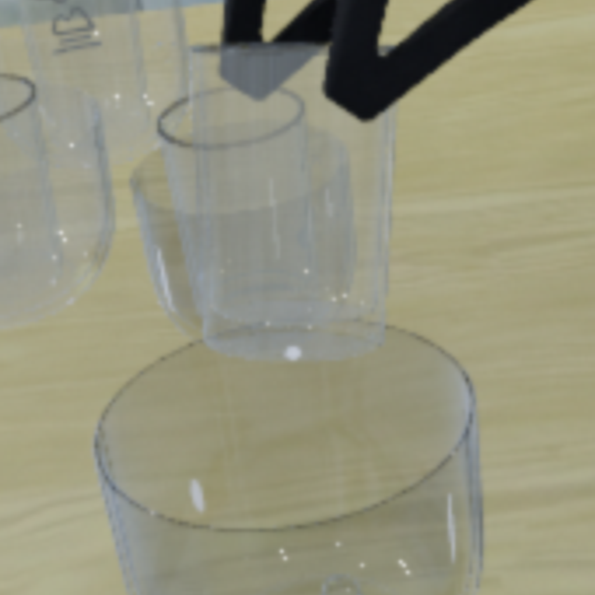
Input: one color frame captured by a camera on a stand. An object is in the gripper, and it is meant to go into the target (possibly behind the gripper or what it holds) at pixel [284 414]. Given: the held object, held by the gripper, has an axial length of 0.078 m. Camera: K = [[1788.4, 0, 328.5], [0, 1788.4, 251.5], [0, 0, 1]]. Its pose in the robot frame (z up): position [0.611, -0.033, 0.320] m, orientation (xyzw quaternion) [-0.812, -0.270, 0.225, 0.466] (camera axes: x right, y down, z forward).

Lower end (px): (294, 345)
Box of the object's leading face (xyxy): [205, 329, 382, 363]
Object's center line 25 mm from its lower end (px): (294, 250)
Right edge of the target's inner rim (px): (467, 387)
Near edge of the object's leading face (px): (302, 363)
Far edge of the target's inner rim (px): (271, 323)
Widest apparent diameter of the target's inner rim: 372 px
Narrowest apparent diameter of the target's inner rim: 201 px
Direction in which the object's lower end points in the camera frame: [0.00, 0.99, 0.13]
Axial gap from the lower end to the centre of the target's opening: 19 mm
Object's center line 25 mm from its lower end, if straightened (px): (282, 261)
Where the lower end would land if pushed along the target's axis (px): (303, 406)

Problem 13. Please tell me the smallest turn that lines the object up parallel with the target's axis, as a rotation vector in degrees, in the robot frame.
[20, 8, 0]

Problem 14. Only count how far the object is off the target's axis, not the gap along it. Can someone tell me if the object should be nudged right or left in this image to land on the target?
It should be nudged left.

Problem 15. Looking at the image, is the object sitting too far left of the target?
No

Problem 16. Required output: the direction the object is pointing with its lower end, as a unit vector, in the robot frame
[0.14, -0.33, -0.93]

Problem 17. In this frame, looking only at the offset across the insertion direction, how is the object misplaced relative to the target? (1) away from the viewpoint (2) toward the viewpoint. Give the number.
1

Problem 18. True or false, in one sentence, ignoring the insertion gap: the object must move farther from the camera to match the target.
False, it must not move farther from the camera.

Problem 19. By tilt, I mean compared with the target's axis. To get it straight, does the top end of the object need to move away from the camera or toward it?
Toward

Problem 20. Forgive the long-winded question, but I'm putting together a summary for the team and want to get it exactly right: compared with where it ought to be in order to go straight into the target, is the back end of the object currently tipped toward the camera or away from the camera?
Away

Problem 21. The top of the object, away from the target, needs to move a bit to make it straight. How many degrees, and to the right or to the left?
8° to the left

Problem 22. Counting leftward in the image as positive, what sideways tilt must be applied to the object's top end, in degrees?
8°
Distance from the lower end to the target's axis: 6 mm
